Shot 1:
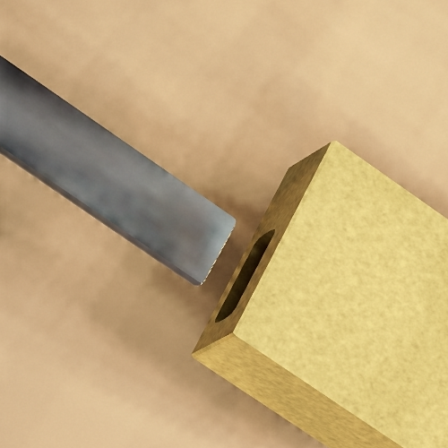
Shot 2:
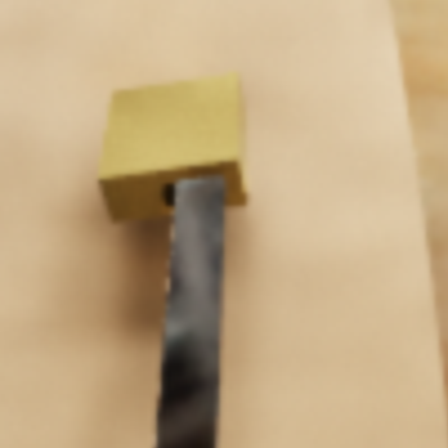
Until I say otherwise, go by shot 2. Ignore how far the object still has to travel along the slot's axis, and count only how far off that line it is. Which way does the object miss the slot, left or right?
right
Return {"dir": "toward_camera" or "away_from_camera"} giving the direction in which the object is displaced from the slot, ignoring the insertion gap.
{"dir": "toward_camera"}
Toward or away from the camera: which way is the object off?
Toward the camera
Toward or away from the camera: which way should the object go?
Away from the camera
